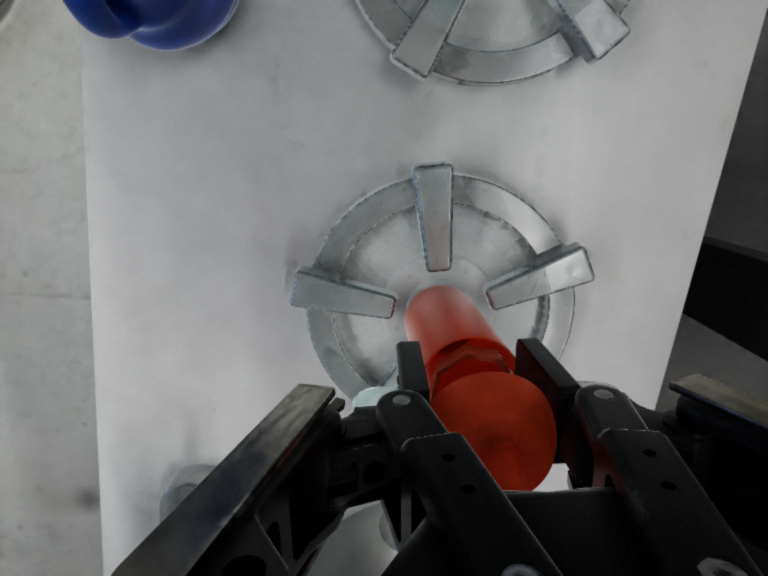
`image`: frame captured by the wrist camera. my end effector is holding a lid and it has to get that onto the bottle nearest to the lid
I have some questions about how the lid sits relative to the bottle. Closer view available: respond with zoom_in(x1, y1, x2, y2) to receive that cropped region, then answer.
zoom_in(310, 290, 580, 560)
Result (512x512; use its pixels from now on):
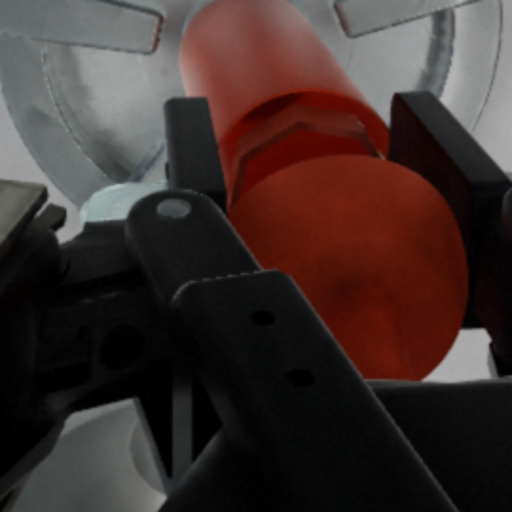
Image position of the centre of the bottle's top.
(313, 200)
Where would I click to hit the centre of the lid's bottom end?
(333, 262)
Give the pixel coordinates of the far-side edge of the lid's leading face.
(364, 355)
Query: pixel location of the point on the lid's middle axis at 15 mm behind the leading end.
(358, 337)
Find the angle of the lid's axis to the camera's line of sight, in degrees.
39
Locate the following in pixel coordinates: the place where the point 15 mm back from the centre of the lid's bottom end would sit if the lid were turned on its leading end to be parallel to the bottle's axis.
(354, 325)
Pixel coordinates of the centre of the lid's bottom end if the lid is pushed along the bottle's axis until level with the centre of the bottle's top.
(302, 168)
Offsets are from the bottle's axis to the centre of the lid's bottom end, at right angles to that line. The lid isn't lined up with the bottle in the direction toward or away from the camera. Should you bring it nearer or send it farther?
Farther
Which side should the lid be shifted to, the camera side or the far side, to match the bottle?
The far side, 6.3 mm.
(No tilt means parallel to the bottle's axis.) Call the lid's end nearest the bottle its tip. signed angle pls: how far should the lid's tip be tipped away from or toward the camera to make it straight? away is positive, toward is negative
+7°
